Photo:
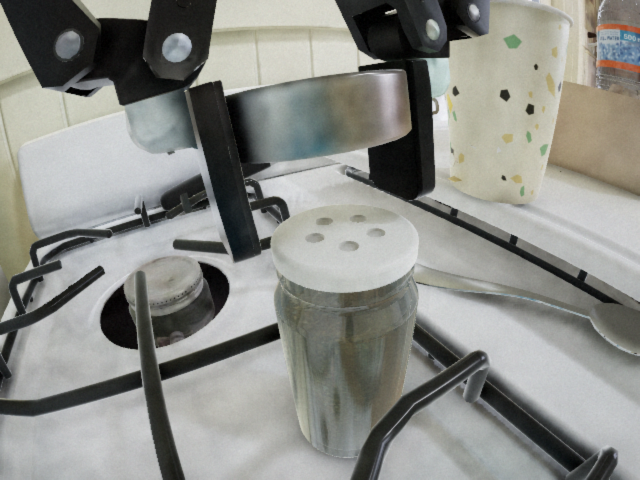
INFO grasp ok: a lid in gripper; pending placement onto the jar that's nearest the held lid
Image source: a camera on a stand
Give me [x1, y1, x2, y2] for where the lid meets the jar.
[200, 60, 490, 350]
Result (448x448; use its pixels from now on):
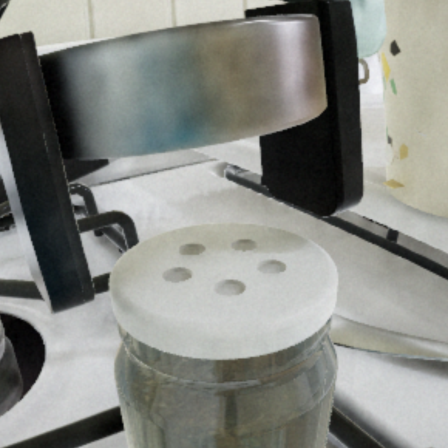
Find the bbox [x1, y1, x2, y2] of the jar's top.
[109, 220, 336, 326]
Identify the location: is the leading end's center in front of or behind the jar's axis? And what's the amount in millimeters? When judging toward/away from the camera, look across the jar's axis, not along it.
0 mm
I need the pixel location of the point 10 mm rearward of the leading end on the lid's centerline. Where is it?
(172, 56)
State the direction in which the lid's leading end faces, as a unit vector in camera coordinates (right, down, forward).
[0.15, 0.88, 0.46]
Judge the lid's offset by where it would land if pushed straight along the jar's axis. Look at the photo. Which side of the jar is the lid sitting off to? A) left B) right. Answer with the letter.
A
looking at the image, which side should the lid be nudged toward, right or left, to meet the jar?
right
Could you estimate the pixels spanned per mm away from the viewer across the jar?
2.7
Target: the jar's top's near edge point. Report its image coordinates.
(229, 328)
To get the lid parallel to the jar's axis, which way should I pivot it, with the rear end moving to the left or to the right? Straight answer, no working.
right
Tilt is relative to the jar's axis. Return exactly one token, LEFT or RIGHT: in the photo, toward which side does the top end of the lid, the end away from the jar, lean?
LEFT
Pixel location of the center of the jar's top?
(222, 263)
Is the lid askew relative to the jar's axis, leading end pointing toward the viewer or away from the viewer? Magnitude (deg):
1° toward
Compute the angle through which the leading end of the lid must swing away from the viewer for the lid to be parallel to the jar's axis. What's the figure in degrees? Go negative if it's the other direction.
1
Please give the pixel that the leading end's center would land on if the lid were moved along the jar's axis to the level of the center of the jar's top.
(192, 263)
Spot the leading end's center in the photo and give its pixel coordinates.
(183, 120)
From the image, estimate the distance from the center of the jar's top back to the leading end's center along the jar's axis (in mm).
25
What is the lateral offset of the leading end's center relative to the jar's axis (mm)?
5
